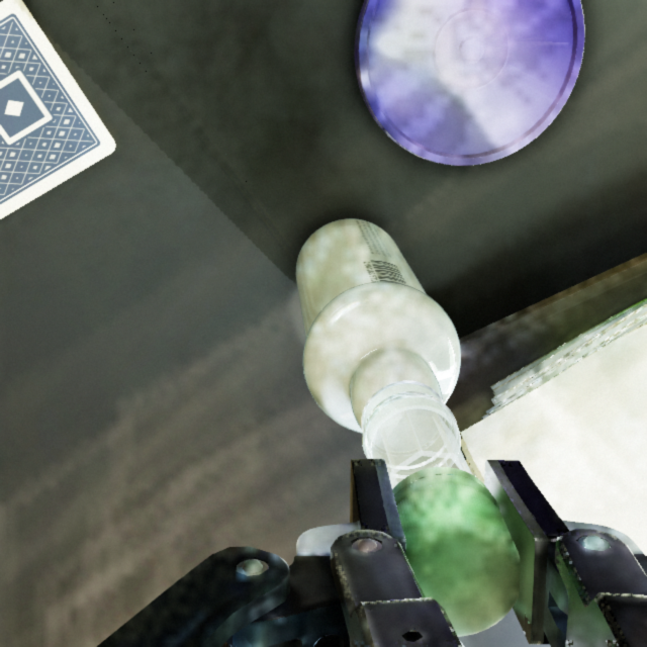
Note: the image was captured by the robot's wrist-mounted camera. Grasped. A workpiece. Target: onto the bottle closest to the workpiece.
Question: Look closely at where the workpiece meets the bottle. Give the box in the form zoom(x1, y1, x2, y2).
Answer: zoom(310, 350, 550, 590)
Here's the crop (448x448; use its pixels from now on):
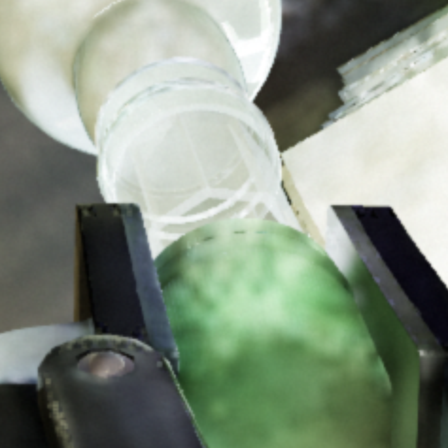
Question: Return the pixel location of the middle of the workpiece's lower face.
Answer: (239, 313)
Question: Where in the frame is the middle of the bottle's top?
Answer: (221, 257)
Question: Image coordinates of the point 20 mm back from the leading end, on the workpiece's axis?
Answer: (271, 419)
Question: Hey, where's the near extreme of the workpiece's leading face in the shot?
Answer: (206, 222)
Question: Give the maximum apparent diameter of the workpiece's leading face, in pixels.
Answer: 218 px
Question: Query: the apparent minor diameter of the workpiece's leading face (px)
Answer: 187 px
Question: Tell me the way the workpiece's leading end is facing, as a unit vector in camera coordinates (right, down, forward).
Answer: [-0.02, -0.30, 0.95]
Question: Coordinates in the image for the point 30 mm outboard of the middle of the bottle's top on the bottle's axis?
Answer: (284, 426)
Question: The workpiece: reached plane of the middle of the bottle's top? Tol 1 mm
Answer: no
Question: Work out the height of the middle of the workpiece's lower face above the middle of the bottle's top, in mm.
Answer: 11 mm
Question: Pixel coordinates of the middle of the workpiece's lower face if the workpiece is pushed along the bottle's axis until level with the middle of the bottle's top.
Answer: (219, 258)
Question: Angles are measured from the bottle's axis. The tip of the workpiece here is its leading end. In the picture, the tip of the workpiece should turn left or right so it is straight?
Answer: left
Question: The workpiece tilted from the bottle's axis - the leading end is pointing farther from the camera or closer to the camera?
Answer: farther
